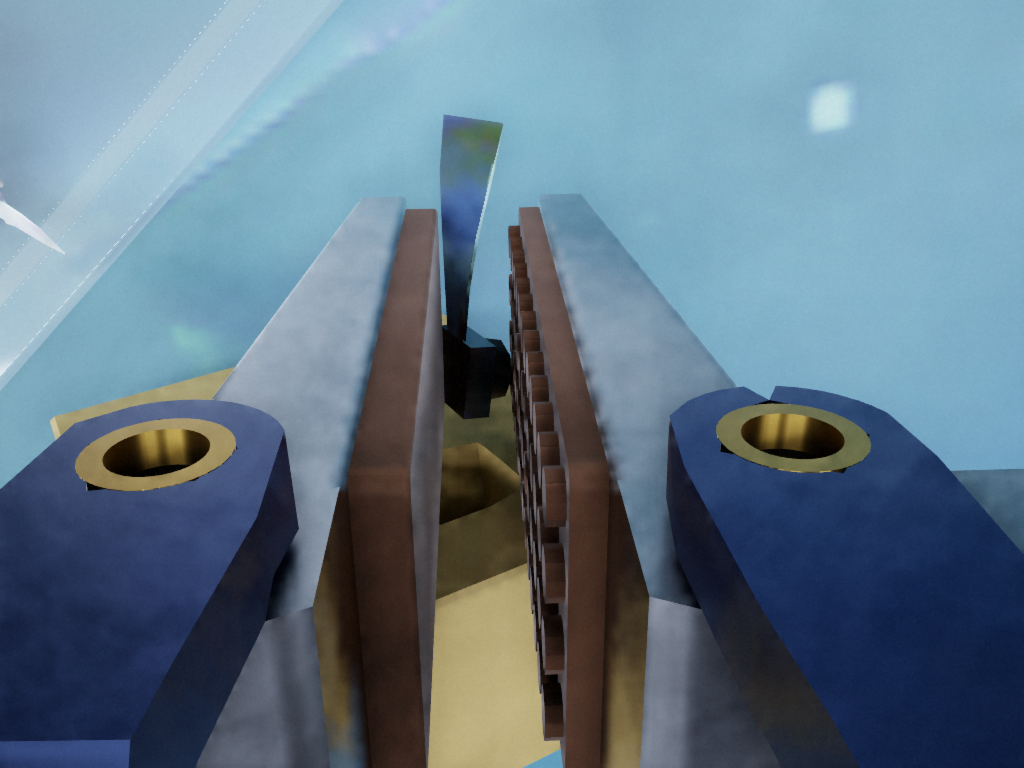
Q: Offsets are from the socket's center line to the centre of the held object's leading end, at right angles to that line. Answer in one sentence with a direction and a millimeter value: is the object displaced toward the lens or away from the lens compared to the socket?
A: It is displaced 7.1 mm away from the lens.
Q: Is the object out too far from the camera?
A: Yes
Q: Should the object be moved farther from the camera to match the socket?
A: No
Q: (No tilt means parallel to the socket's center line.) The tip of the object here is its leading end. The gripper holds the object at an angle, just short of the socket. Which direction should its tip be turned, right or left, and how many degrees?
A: Right, 11 degrees
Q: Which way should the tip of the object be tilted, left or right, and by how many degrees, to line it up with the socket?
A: Right, 11 degrees
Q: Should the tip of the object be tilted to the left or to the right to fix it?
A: The tip should be tilted to the right.
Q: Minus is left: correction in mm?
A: -3.0 mm
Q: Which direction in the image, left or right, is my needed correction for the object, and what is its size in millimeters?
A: Left, 3.0 mm
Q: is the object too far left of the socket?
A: no
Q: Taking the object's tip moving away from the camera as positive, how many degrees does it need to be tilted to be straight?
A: 3°
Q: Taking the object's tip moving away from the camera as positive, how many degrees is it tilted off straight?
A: -3°
